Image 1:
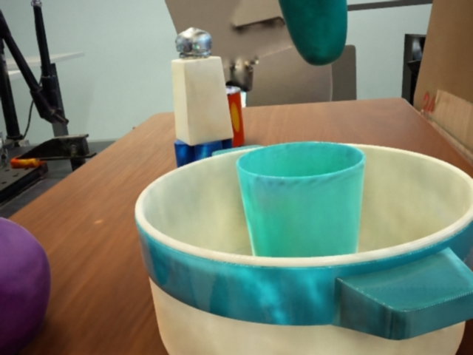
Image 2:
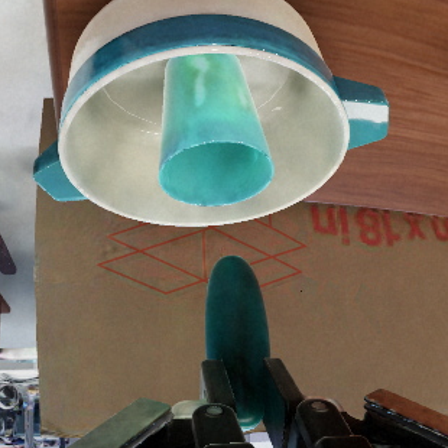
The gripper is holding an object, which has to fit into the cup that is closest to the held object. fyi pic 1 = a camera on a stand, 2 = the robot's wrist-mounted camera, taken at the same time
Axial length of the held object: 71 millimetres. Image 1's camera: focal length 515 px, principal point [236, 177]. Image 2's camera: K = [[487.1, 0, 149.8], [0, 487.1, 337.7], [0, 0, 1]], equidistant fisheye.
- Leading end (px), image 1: [325, 64]
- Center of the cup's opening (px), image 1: [299, 157]
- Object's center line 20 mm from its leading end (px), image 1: [314, 9]
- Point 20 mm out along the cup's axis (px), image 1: [296, 105]
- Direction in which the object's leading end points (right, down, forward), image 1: [0.25, 0.91, 0.33]
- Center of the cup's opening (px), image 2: [216, 176]
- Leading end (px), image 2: [230, 259]
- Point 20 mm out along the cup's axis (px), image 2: [221, 217]
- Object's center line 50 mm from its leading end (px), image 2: [238, 374]
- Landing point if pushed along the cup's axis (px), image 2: [223, 191]
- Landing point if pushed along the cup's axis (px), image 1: [328, 152]

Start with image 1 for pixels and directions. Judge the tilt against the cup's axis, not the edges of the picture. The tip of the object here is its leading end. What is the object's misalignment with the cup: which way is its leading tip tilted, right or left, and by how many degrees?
Right, 9 degrees

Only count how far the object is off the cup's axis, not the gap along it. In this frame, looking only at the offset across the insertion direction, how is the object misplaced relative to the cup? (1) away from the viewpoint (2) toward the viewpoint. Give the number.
1

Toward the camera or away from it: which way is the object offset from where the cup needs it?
Away

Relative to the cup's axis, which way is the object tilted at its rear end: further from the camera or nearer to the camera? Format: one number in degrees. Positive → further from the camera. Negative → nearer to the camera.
-4
